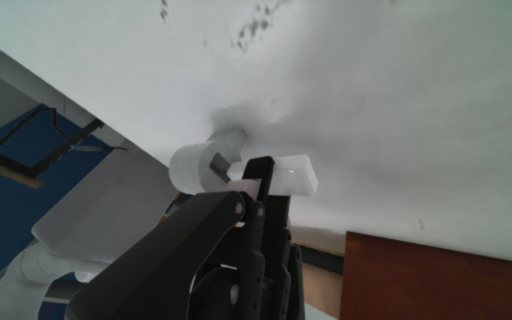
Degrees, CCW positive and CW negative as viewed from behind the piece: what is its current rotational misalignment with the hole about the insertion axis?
-9°

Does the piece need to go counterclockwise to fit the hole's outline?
Yes

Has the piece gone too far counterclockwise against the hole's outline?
No

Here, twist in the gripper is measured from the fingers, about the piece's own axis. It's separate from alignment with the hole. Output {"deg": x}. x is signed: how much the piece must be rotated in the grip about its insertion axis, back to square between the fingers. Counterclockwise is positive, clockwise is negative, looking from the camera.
{"deg": 9}

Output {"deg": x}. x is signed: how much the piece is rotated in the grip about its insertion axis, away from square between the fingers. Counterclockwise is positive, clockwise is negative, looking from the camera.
{"deg": -9}

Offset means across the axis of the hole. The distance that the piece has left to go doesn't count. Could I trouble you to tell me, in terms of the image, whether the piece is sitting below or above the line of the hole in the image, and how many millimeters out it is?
Below, 7.7 mm

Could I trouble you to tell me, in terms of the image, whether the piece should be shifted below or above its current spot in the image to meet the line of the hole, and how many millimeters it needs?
Above, 7.7 mm

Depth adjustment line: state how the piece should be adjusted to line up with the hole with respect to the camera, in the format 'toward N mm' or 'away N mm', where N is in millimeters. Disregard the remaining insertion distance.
toward 13.9 mm

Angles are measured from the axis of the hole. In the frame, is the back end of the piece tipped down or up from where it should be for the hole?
up

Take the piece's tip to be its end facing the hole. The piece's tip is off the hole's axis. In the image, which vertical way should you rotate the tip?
Up
